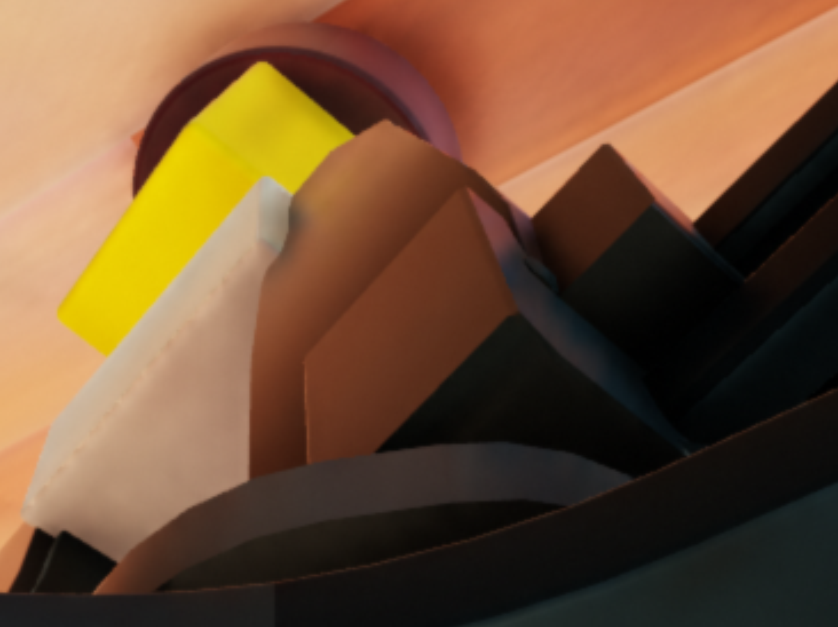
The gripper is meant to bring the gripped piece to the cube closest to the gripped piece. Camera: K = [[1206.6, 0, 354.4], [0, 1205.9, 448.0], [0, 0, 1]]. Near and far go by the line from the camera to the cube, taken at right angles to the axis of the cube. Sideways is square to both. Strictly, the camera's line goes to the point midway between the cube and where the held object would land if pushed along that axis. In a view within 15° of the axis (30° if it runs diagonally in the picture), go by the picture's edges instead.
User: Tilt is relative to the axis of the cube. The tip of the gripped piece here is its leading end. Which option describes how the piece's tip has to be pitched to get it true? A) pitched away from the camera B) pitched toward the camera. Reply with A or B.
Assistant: B
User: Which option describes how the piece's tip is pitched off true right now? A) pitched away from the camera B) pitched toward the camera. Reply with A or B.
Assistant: A
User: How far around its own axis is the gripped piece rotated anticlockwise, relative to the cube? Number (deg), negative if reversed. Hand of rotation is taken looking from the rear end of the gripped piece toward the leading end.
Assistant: -3
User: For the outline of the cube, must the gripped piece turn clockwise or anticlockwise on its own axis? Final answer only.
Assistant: anticlockwise
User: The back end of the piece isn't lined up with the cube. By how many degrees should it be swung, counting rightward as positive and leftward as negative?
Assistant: -11°
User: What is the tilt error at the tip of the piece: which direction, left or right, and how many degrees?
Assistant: Left, 11°
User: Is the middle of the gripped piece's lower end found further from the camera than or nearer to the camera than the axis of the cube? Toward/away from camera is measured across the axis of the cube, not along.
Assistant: nearer
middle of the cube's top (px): [225, 310]
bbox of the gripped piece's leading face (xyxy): [48, 170, 529, 599]
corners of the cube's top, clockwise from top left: [188, 117], [415, 302], [256, 476], [47, 318]
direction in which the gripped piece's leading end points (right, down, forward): [-0.05, -0.50, 0.87]
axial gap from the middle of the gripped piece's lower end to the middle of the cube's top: 25.7 mm
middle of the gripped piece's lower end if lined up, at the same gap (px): [143, 429]
